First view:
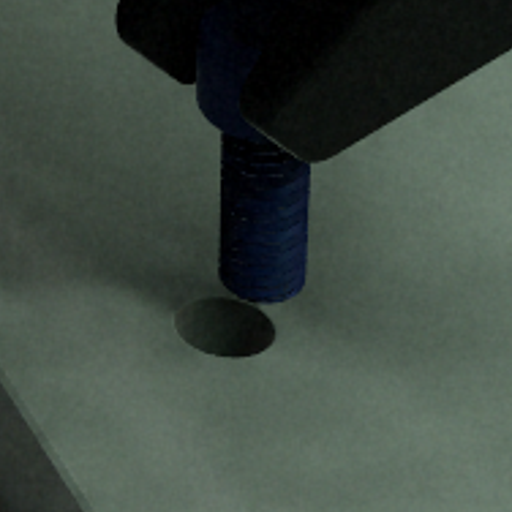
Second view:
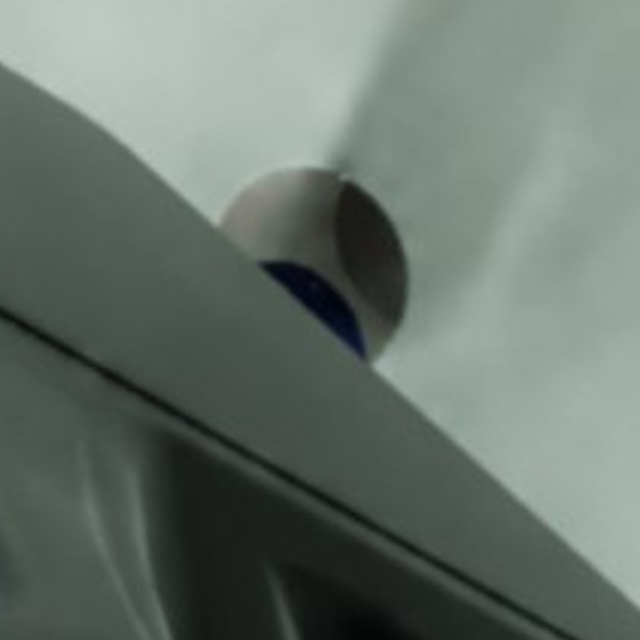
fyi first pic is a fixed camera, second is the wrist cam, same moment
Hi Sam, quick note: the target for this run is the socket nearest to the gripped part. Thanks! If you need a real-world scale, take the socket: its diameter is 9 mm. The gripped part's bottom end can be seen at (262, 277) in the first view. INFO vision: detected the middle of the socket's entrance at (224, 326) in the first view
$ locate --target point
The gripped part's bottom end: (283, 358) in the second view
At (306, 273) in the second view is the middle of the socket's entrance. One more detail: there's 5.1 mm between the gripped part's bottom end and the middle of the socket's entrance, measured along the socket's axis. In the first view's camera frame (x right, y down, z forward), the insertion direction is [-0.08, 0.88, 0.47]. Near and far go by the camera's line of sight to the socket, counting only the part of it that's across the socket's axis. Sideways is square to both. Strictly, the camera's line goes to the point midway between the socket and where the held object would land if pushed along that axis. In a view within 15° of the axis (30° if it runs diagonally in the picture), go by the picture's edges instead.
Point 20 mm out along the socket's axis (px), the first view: (253, 141)
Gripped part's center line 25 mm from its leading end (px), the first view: (268, 54)
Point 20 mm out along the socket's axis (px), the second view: (90, 348)
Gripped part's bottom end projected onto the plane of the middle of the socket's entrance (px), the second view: (331, 338)
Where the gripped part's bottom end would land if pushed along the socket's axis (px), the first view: (254, 323)
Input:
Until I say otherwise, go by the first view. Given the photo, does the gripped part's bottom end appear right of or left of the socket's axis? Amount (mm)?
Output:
Right, 2.7 mm
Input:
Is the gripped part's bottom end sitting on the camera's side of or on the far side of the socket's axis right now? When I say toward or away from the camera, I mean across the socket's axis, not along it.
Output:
Far side
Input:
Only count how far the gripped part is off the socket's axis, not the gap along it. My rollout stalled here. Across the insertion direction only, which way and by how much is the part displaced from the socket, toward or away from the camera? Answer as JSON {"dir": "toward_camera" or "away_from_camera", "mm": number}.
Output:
{"dir": "away_from_camera", "mm": 1.2}
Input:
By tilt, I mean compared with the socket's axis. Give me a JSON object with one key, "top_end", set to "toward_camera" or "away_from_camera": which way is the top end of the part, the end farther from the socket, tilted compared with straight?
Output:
{"top_end": "toward_camera"}
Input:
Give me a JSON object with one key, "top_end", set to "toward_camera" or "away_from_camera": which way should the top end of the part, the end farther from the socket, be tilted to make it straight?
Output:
{"top_end": "away_from_camera"}
